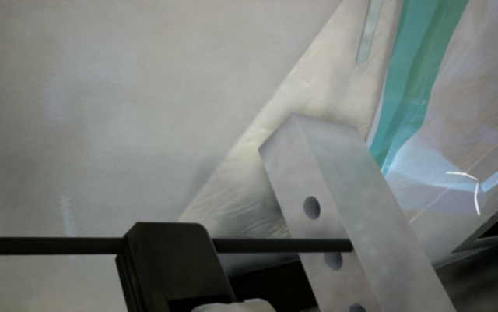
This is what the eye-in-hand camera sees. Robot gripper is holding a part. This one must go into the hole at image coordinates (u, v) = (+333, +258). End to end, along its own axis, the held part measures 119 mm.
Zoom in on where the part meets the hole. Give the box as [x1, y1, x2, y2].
[260, 140, 400, 280]
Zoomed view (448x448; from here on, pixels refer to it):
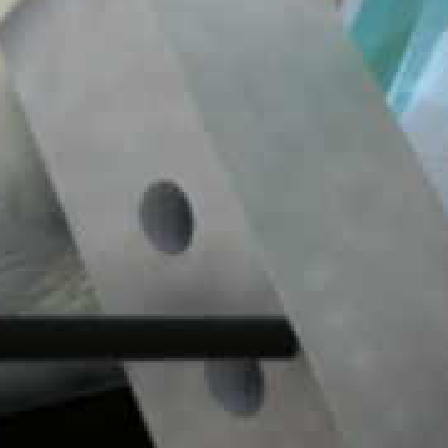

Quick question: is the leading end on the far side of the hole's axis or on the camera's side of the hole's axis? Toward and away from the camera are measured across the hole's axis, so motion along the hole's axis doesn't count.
Camera's side

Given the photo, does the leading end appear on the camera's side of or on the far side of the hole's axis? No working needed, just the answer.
Camera's side
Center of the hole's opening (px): [234, 377]
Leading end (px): [281, 338]
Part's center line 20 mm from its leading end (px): [153, 338]
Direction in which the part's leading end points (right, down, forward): [0.77, 0.12, 0.63]
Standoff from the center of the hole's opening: 0.3 mm
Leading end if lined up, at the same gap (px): [232, 377]
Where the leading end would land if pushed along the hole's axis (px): [283, 338]
